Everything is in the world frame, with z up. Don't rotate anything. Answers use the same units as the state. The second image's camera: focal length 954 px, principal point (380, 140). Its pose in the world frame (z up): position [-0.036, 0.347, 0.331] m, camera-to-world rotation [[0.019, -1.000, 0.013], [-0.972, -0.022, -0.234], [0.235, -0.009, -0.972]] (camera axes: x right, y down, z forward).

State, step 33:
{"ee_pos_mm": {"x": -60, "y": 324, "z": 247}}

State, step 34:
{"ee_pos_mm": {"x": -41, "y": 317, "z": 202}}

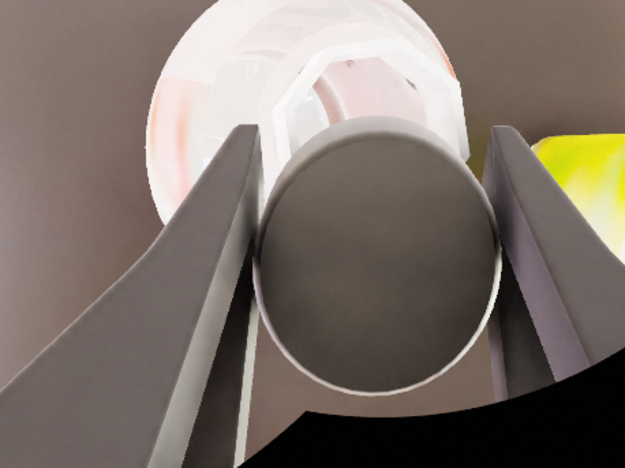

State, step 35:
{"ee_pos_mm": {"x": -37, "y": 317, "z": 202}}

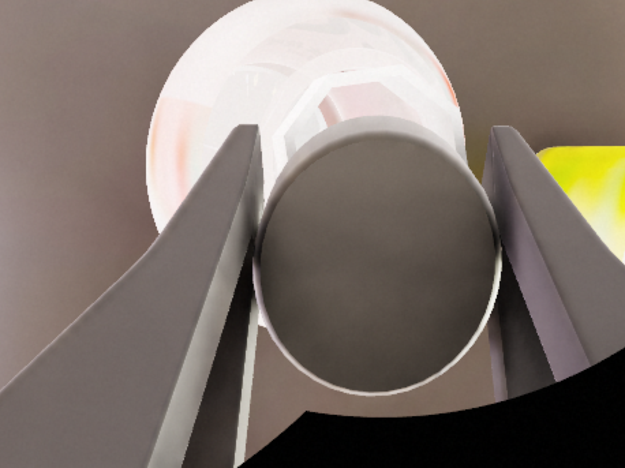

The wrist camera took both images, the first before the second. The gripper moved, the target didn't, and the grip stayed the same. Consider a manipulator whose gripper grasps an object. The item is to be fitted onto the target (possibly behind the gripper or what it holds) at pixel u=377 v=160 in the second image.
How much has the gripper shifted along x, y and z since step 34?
{"x": 4, "y": 0, "z": 0}
